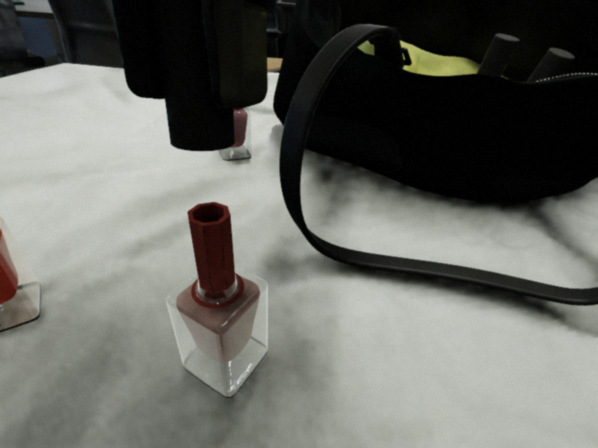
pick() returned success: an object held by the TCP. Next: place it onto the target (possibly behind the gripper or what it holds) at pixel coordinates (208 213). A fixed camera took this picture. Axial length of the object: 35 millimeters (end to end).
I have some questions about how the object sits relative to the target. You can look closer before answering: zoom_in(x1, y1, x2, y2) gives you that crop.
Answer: zoom_in(60, 0, 380, 320)
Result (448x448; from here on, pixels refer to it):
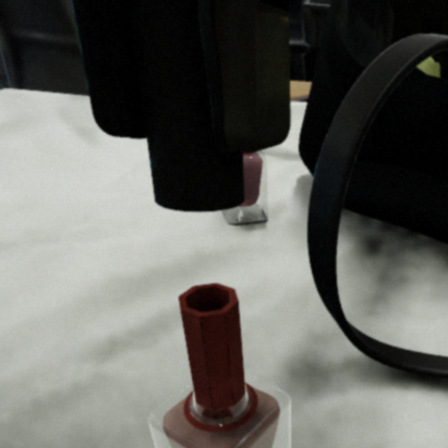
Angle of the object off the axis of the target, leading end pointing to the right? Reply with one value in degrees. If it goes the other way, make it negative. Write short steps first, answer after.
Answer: Leading end at (200, 200)
30 mm back along its center line: (186, 19)
If it were straight, that would be at (179, 19)
The difference has a component of 6.6 px to the right
At about 6.49 px/mm, that's 6.6 / 6.49 = 1.0 mm
Its tail end leans asin(1.0 / 30) = 2° that way, so its leading end points to the left
Answer: -2
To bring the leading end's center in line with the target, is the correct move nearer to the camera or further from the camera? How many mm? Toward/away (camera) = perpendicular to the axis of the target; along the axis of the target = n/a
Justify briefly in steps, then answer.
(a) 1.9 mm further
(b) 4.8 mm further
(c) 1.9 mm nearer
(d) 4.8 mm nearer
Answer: Leading end at (200, 200), target at (208, 298)
Gap along the axis ≈ 19.9 mm
Pushed straight on, it lands at (210, 286)
Its miss has a component of 12.0 px further from the camera
Scale that way ≈ 2.51 px/mm
Offset = 12.0 / 2.51 = 4.8 mm
Answer: d
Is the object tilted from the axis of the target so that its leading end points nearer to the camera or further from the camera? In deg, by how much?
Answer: 8° nearer
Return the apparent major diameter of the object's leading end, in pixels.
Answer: 89
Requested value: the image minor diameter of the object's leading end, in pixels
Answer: 21
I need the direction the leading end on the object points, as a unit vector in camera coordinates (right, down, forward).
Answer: [-0.05, 0.89, 0.46]
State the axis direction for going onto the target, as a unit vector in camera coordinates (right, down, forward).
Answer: [-0.06, 0.81, 0.59]
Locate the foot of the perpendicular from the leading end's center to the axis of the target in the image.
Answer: (197, 211)
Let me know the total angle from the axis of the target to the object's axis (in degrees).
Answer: 9
